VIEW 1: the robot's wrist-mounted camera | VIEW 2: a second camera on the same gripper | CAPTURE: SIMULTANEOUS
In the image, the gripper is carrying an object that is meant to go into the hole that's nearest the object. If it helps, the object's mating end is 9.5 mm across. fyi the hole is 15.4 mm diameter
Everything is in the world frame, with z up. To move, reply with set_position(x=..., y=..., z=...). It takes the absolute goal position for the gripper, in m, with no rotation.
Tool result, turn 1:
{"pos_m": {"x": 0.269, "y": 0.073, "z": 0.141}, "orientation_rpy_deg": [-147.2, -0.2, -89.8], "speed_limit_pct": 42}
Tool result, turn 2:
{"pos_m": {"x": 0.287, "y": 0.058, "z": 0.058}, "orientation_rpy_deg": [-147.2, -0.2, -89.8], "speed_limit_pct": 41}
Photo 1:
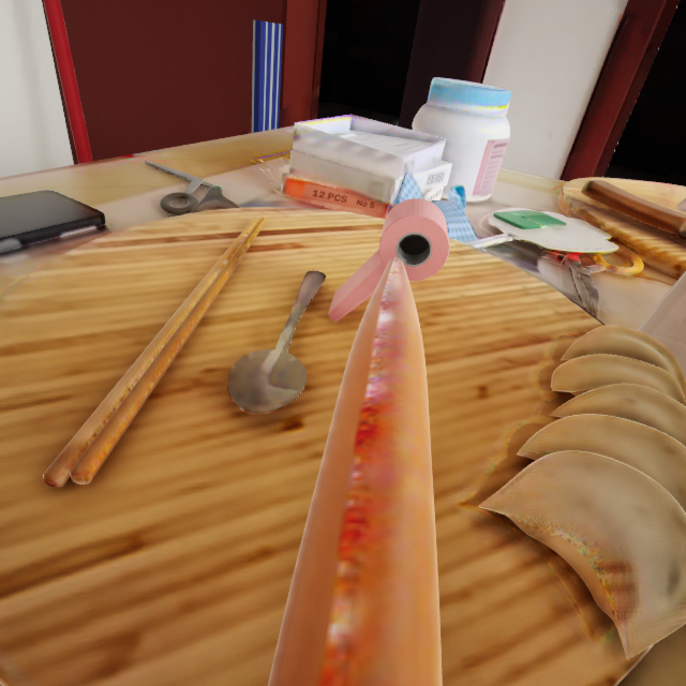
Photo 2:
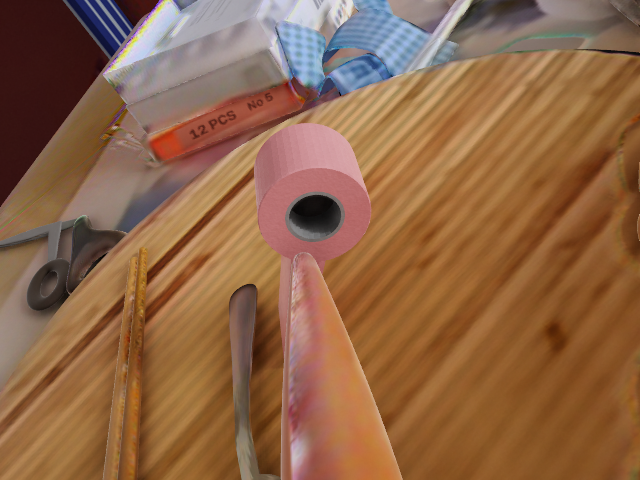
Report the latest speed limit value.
41%

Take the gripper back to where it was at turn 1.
set_position(x=0.269, y=0.073, z=0.141)
